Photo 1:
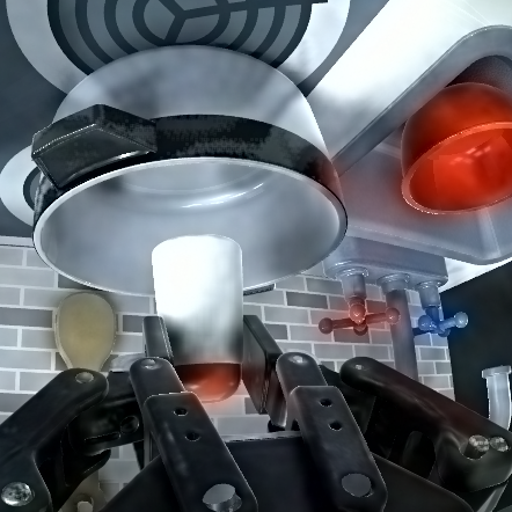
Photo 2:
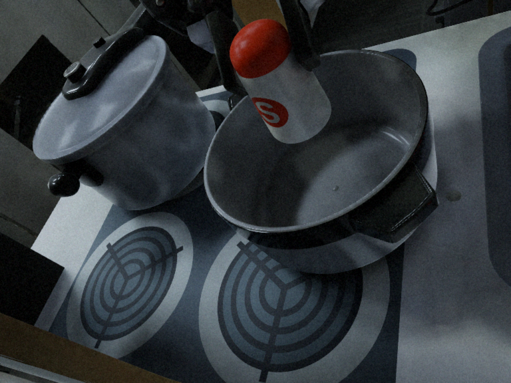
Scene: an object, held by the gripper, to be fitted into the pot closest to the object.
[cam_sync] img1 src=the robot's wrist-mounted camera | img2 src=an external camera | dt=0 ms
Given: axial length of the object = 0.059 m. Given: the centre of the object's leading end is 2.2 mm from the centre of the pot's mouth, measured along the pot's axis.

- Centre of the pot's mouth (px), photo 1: (191, 249)
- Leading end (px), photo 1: (196, 248)
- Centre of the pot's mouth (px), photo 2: (301, 129)
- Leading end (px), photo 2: (301, 119)
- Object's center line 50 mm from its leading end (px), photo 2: (258, 46)
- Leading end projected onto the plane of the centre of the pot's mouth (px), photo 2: (302, 122)
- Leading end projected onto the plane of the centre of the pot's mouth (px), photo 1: (195, 243)
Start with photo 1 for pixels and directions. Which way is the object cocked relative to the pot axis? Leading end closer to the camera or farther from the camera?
Closer
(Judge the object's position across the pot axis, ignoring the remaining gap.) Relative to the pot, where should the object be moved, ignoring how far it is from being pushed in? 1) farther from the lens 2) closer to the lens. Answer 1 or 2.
1
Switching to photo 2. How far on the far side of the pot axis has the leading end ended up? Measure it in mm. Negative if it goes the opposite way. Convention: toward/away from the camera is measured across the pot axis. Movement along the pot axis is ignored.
+4.9
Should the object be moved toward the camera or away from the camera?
toward the camera
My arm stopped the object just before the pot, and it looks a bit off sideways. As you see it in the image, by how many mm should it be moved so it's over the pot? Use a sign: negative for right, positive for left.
+2.7 mm
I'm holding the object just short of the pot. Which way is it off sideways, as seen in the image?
Right.
